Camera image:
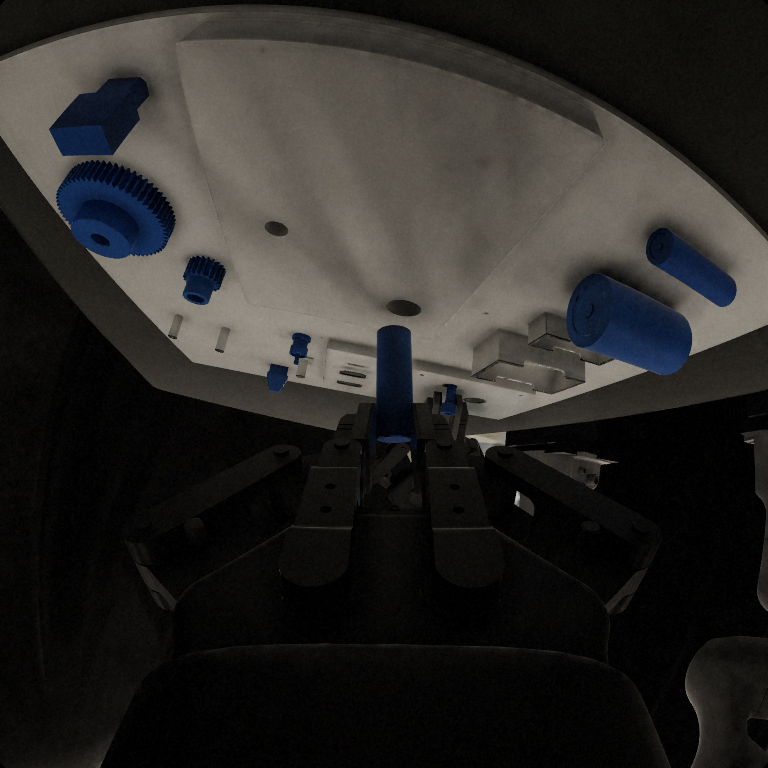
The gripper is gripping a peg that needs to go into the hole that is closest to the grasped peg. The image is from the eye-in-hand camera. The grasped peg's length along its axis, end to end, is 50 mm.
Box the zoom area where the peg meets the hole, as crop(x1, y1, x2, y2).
crop(280, 260, 480, 460)
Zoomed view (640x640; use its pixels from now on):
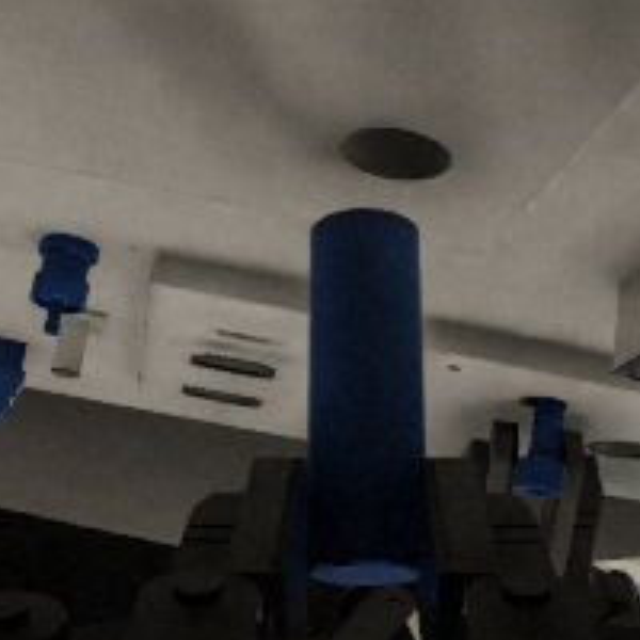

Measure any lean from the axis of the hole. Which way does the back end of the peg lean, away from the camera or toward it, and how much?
Toward the camera, 3.6 degrees.

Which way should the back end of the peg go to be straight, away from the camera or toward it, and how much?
Away from the camera, 3.6 degrees.

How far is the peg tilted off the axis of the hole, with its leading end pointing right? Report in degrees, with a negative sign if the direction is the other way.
-8.0

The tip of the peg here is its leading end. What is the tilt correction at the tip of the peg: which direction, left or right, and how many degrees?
Right, 8.0°

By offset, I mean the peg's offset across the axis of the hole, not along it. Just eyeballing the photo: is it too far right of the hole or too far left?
It's too far left.

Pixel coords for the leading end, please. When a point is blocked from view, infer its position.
[364, 231]

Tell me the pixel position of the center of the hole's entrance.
[395, 155]

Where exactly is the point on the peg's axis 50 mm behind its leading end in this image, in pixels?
[365, 573]

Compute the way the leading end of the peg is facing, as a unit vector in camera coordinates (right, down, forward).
[0.00, -0.95, 0.31]

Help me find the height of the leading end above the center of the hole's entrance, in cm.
1.28 cm

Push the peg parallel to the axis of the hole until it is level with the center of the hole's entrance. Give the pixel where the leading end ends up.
[376, 153]

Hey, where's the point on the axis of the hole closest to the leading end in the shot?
[384, 233]

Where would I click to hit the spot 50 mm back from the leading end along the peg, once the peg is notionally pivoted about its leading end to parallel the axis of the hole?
[313, 573]
